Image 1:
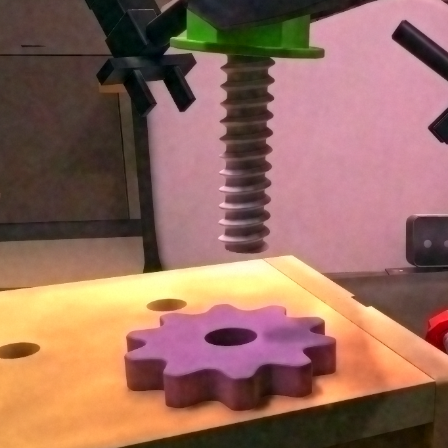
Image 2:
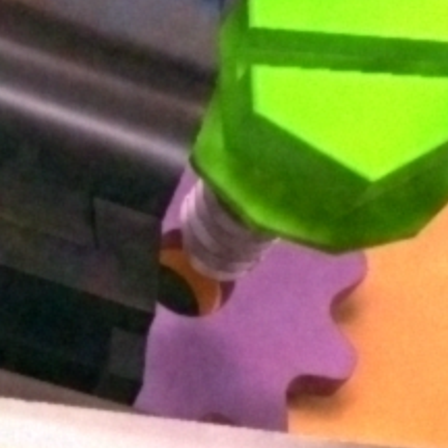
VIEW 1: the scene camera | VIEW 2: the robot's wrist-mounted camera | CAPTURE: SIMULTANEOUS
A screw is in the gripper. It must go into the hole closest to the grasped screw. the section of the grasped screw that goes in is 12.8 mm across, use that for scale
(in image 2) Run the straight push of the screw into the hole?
Not yet. Swing the screw's rear end 4 deg toward the top of the picture, pivoting on its leading end. Move the screw 1.5 mm to the right and 4.9 mm toward the top of the picture. Then slide it straight in.
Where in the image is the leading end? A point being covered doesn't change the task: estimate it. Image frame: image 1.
(246, 248)
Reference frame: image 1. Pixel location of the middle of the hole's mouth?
(230, 336)
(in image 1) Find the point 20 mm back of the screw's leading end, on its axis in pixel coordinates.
(248, 167)
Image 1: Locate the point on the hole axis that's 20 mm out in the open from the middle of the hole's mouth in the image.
(227, 261)
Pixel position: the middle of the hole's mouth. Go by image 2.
(189, 271)
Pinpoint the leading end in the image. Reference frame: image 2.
(220, 240)
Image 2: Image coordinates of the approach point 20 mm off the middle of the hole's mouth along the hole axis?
(223, 217)
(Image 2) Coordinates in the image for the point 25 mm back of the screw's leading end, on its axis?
(274, 174)
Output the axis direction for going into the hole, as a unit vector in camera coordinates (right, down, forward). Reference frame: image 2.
[-0.22, 0.42, 0.88]
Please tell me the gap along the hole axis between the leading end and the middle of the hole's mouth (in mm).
23.7
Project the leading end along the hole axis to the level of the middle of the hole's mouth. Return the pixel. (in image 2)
(179, 303)
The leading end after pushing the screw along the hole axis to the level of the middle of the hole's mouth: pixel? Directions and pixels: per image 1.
(250, 337)
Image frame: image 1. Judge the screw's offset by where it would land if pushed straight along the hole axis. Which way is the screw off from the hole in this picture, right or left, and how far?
Right, 4.8 mm
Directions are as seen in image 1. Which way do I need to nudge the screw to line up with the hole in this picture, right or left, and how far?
Left, 4.8 mm
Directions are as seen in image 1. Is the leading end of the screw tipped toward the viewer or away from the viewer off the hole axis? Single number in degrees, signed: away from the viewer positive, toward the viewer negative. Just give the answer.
-1
